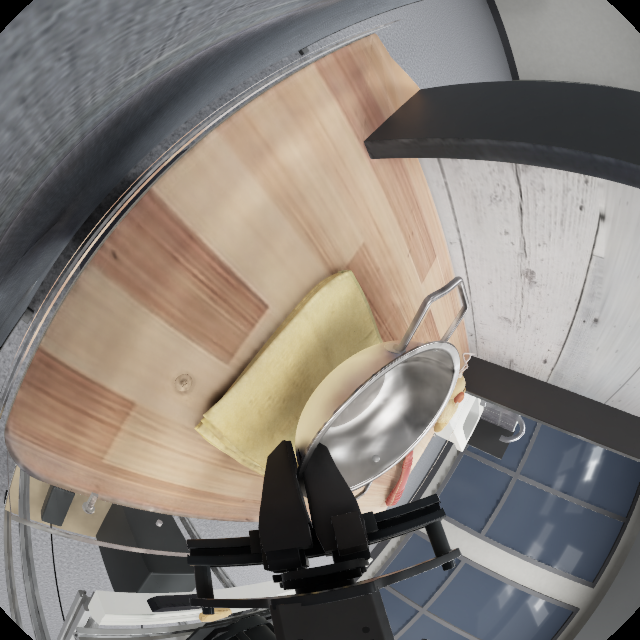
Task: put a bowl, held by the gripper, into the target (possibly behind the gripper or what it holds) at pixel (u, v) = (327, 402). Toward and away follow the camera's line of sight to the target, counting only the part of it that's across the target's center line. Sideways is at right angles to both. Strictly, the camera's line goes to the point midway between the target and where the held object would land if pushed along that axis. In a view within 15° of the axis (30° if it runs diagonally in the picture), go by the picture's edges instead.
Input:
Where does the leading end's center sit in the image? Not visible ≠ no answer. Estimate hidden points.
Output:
(351, 394)
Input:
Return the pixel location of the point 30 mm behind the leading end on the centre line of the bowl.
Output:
(389, 433)
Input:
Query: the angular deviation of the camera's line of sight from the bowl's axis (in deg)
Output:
59 degrees
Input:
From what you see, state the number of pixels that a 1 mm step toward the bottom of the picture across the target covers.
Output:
1.9
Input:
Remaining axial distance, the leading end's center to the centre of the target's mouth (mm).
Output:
10 mm
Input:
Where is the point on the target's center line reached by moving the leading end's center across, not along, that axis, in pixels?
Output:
(340, 411)
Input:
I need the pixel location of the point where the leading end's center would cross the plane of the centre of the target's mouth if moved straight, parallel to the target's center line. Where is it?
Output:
(337, 386)
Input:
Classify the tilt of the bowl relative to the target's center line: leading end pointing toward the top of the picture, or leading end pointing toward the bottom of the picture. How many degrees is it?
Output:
up, 15 degrees
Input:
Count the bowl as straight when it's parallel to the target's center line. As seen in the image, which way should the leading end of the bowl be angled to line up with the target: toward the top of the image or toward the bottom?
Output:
bottom
